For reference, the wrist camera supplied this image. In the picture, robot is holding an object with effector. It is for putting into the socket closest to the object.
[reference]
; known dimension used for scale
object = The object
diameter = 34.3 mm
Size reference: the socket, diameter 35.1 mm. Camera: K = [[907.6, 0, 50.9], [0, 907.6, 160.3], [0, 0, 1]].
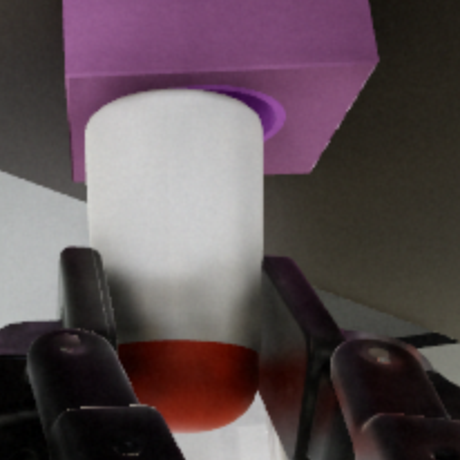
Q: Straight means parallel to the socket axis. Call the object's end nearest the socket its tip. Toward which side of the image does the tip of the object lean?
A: Right
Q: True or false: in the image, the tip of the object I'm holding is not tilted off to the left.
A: True
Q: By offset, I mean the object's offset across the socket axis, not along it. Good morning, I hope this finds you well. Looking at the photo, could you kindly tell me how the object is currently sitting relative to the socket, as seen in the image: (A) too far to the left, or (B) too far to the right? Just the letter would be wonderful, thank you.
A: A
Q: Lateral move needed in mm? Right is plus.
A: 3.5 mm
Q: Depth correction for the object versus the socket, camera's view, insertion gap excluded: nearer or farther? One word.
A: farther
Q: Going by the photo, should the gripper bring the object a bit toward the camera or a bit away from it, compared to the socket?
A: A bit away from the camera, 10.7 mm.
